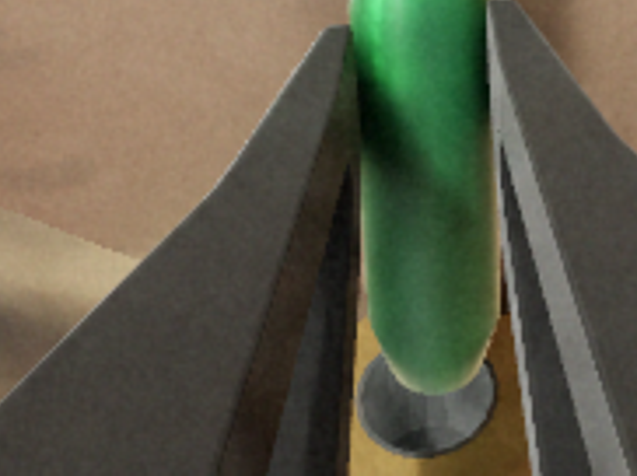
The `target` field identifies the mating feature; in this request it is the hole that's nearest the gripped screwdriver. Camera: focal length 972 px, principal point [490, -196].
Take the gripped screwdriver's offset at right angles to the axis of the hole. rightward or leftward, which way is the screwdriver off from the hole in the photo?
rightward

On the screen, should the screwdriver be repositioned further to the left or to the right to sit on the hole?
It should be repositioned further to the left.

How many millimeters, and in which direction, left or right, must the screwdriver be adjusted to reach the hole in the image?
1.5 mm, left

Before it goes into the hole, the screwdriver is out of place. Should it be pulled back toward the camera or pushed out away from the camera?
Pushed out
